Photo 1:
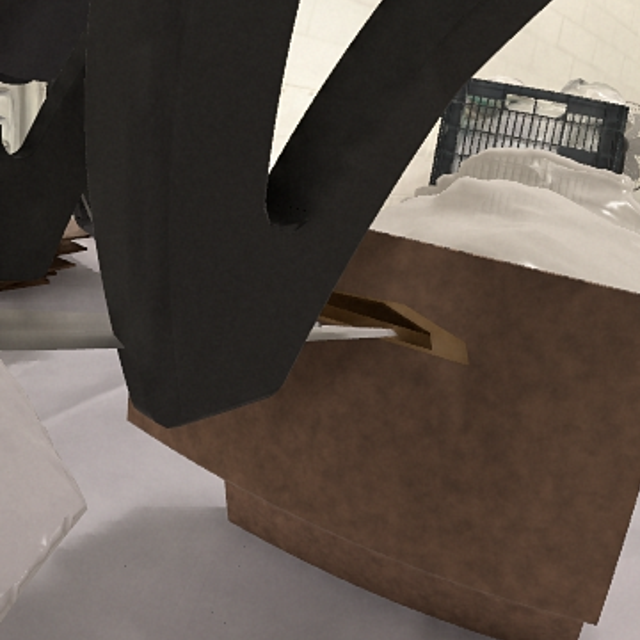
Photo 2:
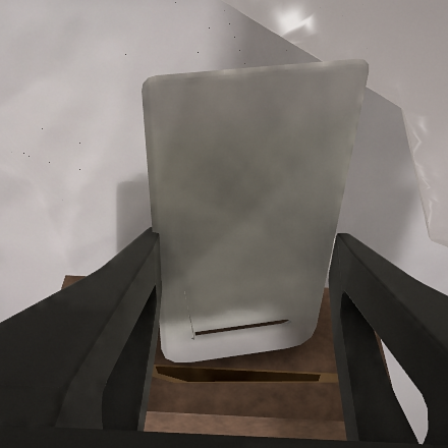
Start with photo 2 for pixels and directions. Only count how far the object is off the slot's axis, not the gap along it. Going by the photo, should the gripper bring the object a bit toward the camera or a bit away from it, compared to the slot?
A bit toward the camera, 4.9 mm.
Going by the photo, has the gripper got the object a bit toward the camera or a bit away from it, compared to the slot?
A bit away from the camera, 4.9 mm.
